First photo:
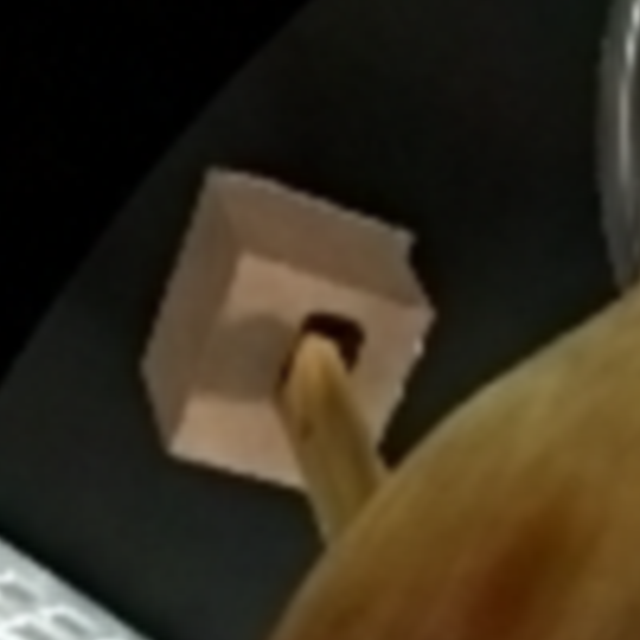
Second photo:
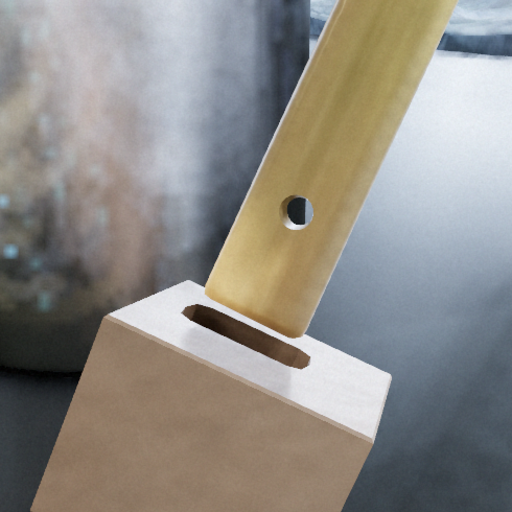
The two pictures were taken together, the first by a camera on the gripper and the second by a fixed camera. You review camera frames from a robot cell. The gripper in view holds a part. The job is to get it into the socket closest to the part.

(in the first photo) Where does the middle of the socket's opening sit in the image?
x=318, y=369
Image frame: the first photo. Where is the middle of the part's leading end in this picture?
x=304, y=374
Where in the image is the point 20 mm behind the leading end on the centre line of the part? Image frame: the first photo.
x=324, y=429
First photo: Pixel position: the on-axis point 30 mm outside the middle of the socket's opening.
x=350, y=449
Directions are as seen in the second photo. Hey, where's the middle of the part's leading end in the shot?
x=251, y=318
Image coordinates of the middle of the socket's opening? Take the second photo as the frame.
x=247, y=335
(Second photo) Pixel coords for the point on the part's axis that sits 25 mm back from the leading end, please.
x=312, y=184
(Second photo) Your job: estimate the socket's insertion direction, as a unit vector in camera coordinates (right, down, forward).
[-0.41, 0.88, 0.23]
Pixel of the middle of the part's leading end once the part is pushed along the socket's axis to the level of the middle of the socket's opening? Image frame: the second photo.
x=242, y=339
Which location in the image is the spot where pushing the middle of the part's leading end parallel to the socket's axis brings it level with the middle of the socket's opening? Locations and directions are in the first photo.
x=299, y=363
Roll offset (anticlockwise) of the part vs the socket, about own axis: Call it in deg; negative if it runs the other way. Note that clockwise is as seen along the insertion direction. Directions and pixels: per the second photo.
1
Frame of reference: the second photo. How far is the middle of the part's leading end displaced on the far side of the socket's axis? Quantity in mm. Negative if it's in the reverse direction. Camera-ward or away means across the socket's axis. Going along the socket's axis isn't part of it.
-4
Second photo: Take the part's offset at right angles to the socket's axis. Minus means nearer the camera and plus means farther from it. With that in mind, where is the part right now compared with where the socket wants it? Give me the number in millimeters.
-4 mm
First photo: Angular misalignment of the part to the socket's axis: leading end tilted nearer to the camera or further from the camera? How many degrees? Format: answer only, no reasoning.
1 degree nearer
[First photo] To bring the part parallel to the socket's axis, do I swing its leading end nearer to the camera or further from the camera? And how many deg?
1 degree further
